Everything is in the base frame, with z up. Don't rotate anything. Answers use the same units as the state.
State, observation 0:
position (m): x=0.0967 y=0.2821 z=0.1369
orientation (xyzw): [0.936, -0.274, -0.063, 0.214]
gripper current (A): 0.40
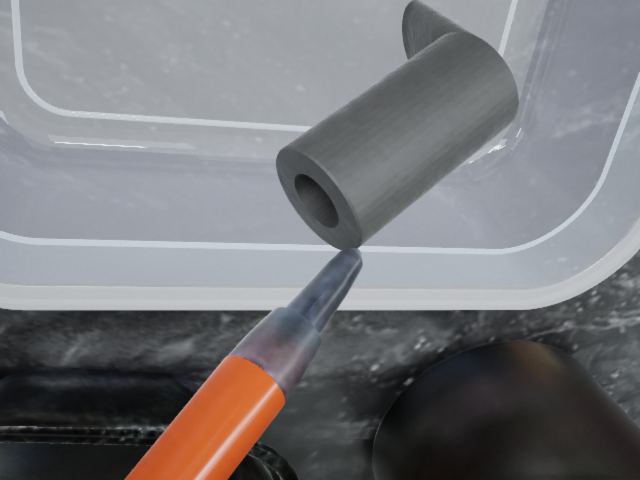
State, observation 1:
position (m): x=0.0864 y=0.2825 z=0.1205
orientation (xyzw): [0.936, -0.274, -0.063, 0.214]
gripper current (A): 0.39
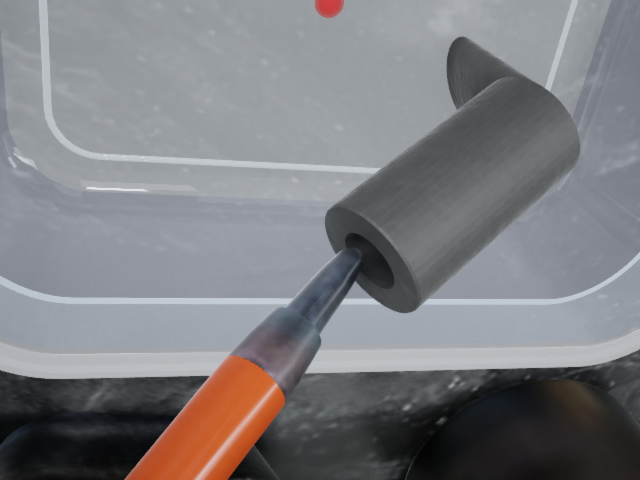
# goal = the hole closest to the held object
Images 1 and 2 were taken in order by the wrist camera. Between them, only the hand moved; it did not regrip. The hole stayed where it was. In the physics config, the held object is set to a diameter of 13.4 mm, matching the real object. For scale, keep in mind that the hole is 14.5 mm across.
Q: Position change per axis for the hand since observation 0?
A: x=-0.0103 y=0.0004 z=-0.0164

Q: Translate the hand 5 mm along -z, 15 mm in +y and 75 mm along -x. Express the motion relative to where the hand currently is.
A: x=-0.0750 y=0.0150 z=-0.0050

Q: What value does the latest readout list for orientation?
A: [0.936, -0.274, -0.063, 0.214]
